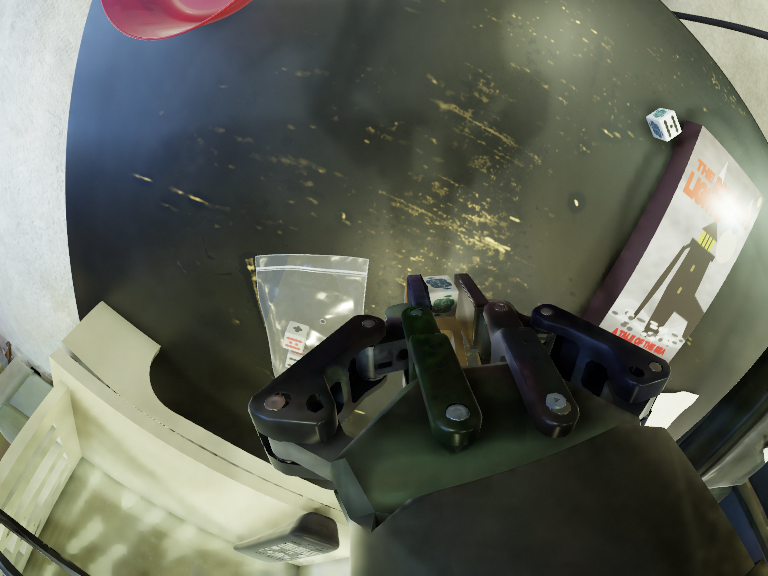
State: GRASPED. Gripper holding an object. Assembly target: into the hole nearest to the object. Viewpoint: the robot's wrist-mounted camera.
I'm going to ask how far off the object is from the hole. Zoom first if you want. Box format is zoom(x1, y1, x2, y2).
zoom(370, 250, 500, 380)
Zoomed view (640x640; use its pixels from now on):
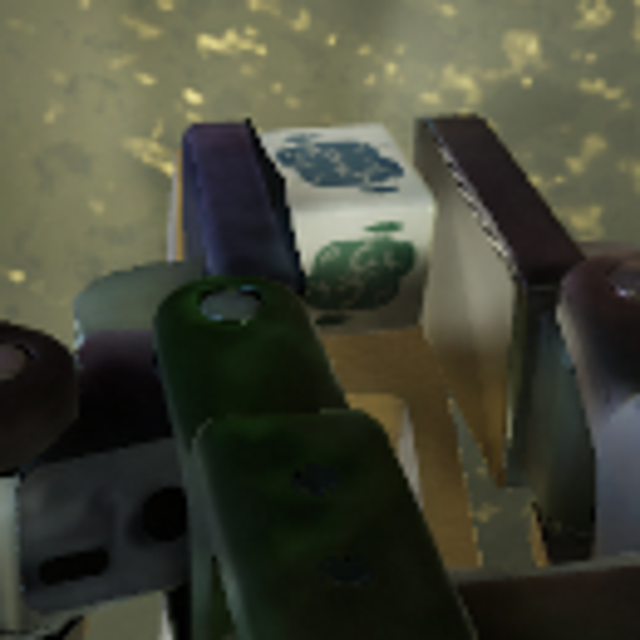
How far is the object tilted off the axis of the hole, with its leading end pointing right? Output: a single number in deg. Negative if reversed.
0
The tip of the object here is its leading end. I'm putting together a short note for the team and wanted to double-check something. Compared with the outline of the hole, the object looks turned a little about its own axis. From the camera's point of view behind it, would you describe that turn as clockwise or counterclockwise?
Counterclockwise
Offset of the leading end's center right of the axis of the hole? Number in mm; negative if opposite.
-2
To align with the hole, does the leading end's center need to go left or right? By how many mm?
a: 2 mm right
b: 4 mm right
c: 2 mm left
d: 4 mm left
a
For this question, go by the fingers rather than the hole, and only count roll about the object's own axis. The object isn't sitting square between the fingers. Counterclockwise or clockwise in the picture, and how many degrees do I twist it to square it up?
Clockwise, 8°
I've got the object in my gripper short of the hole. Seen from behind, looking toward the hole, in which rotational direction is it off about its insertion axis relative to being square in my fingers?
Counter-clockwise
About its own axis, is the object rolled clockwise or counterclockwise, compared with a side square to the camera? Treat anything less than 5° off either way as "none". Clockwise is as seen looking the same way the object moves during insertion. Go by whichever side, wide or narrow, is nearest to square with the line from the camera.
counterclockwise
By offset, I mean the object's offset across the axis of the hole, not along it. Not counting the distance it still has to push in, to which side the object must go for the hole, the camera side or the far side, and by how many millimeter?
To the camera side, 4 mm.
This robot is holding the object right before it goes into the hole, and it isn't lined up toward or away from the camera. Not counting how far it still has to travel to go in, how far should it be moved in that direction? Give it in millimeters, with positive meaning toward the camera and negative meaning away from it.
+4 mm
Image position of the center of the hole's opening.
[321, 451]
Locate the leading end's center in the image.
[324, 295]
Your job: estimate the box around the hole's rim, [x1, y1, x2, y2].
[225, 389, 426, 518]
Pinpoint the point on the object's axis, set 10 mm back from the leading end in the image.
[335, 213]
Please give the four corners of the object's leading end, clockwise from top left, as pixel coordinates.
[230, 258], [373, 246], [423, 333], [271, 348]
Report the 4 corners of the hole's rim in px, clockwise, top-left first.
[225, 389], [405, 396], [426, 518], [229, 511]
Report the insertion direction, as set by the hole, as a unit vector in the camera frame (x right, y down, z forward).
[-0.02, 0.85, 0.52]
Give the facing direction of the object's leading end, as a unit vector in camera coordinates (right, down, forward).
[-0.03, 0.85, 0.52]
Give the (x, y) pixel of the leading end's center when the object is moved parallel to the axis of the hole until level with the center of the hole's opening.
[307, 423]
